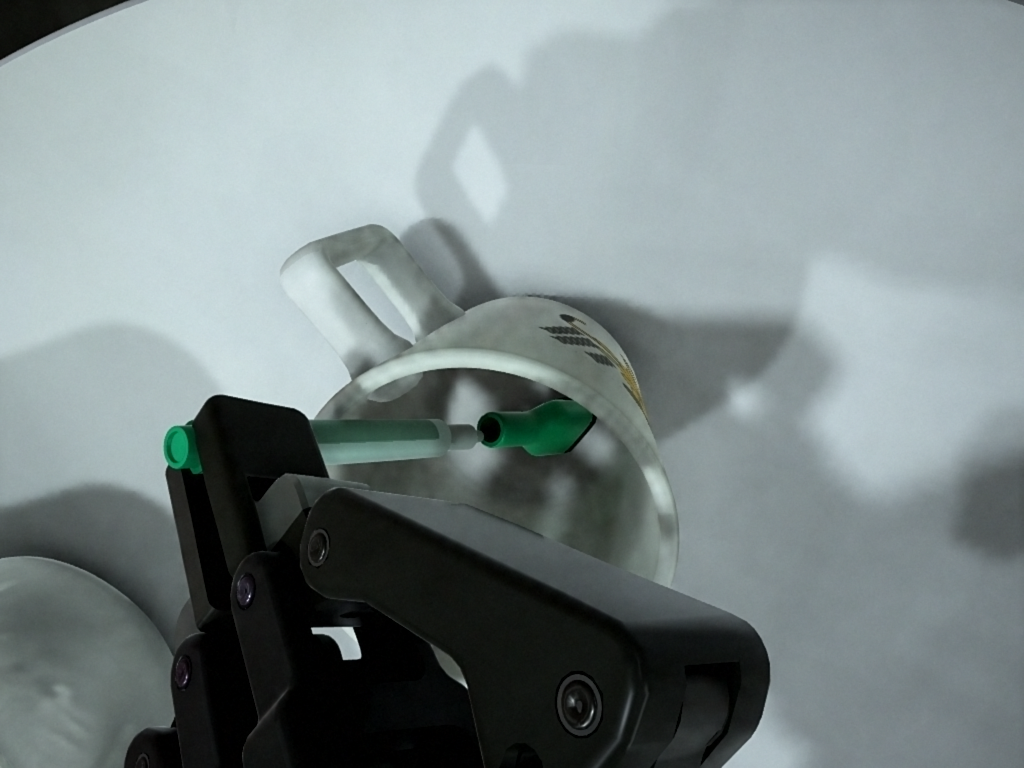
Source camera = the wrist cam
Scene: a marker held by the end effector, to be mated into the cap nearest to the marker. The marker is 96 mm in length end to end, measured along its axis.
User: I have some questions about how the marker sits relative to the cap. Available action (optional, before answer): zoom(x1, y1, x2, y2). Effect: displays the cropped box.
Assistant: zoom(410, 380, 510, 480)
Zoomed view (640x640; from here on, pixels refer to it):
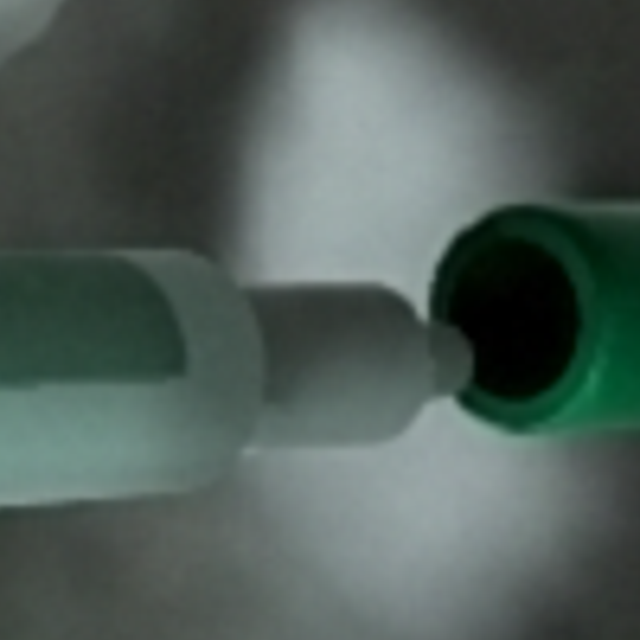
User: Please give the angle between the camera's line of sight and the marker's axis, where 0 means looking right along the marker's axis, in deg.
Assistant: 36°
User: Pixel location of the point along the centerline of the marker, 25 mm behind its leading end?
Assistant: (114, 372)
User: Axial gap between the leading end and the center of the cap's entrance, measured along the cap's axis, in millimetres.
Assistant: 0.8 mm
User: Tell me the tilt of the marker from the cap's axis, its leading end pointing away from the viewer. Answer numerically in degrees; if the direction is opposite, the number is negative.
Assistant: 0
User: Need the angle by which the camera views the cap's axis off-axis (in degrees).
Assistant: 36°
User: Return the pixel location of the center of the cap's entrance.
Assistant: (513, 319)
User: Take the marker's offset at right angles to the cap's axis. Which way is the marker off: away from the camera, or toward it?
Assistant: away
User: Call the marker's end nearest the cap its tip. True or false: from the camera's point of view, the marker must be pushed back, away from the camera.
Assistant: False
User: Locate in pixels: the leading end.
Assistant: (484, 359)
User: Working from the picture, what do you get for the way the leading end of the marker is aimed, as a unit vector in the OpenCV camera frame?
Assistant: [0.57, 0.03, 0.82]
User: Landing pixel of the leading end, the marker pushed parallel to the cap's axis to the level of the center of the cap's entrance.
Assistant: (495, 358)
